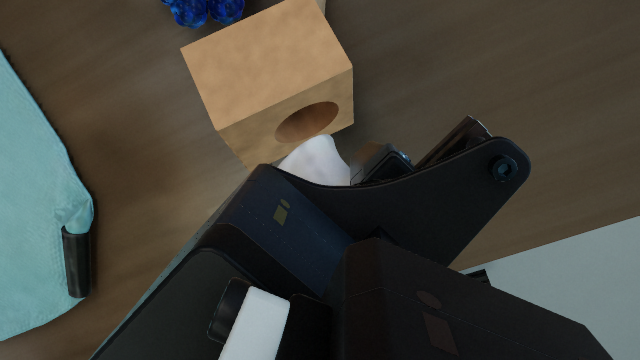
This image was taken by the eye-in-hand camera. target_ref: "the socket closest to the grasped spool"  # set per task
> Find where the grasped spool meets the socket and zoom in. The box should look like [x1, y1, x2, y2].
[140, 0, 370, 230]
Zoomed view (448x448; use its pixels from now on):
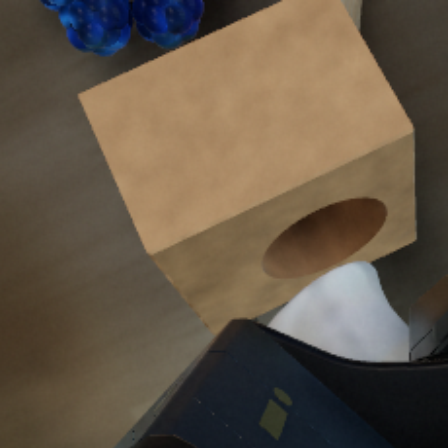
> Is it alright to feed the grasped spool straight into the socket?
No. Swing the grasped spool's back end 14° to the left, pivoting on its leading end. Shift the grasped spool 0.9 cm to the right and 1.8 cm away from the viewer. Then guide it straight in.
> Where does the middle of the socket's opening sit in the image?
[325, 240]
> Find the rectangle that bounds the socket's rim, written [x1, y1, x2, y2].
[262, 197, 387, 278]
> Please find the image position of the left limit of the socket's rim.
[263, 271]
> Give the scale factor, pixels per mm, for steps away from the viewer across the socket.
1.9
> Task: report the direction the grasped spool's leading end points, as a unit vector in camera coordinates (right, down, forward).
[-0.63, -0.72, 0.28]
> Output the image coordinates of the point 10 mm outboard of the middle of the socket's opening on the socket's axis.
[344, 278]
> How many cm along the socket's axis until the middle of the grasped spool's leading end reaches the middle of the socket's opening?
2.1 cm
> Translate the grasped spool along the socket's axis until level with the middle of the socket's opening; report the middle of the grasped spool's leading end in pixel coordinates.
[269, 227]
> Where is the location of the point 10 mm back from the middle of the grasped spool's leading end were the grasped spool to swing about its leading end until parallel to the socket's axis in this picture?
[335, 360]
